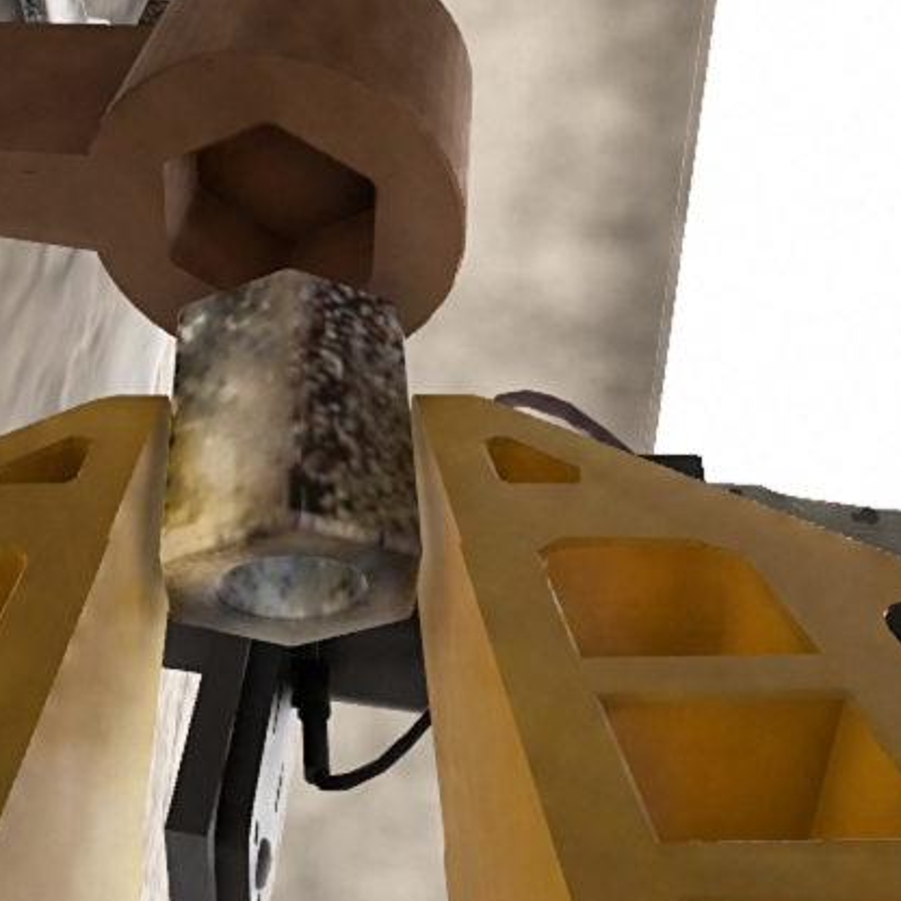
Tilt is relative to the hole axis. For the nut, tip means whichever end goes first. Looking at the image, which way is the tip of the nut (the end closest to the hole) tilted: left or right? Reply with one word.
left

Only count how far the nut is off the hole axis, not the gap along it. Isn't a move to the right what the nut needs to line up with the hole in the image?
No

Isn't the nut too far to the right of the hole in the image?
Yes

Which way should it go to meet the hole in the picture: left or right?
Left

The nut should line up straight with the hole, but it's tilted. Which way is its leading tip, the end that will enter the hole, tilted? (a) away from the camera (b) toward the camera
b

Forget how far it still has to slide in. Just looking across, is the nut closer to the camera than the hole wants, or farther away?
farther away
